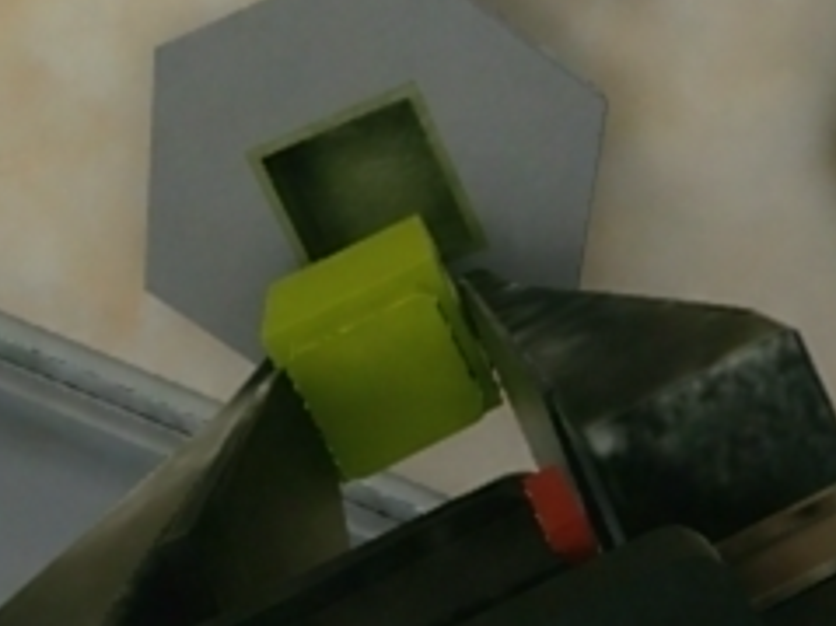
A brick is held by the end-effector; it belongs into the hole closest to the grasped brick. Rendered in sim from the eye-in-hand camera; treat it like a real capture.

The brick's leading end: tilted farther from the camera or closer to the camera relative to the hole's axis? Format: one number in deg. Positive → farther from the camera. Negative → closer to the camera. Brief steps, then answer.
Leading end at [378, 316]
20 mm back along its center line: [387, 377]
If it were straight, that would be at [367, 379]
The difference has a component of 5.2 px closer to the camera
At about 5.33 px/mm, that's 5.2 / 5.33 = 1.0 mm
Its tail end leans asin(1.0 / 20) = 3° that way, so its leading end points farther from the camera
Final answer: +3

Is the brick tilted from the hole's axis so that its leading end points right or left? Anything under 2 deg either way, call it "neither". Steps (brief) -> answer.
Leading end at [378, 316]
20 mm back along its center line: [387, 377]
If it were straight, that would be at [367, 379]
The difference has a component of 18.9 px right
At about 5.9 px/mm, that's 18.9 / 5.9 = 3.2 mm
Its tail end leans asin(3.2 / 20) = 9° that way, so its leading end points left
Final answer: left

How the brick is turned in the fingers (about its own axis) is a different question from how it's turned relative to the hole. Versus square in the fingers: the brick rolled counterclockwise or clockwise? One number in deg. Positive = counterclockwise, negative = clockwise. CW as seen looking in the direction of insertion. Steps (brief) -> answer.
Across its leading end, its midline runs from [304, 352] to [451, 281]
Square in the fingers, that would run from [303, 349] to [452, 283]
So it's rolled about 2° counterclockwise
Final answer: +2

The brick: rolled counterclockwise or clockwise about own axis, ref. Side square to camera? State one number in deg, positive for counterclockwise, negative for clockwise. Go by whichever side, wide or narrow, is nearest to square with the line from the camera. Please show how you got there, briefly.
Across its leading end, its midline runs from [304, 352] to [451, 281]
Square to the camera, that would run from [297, 331] to [457, 302]
So it's rolled about 17° counterclockwise
Final answer: +17

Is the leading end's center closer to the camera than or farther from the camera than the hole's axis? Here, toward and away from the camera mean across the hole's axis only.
farther

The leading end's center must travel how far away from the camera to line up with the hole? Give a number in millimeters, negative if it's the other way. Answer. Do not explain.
-20.9
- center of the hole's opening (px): [367, 199]
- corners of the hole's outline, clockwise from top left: [259, 158], [408, 95], [474, 240], [328, 298]
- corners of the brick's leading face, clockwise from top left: [268, 285], [418, 213], [482, 346], [339, 416]
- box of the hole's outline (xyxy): [259, 95, 474, 298]
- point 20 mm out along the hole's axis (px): [354, 242]
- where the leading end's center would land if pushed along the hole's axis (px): [381, 302]
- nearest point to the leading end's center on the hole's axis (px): [364, 210]
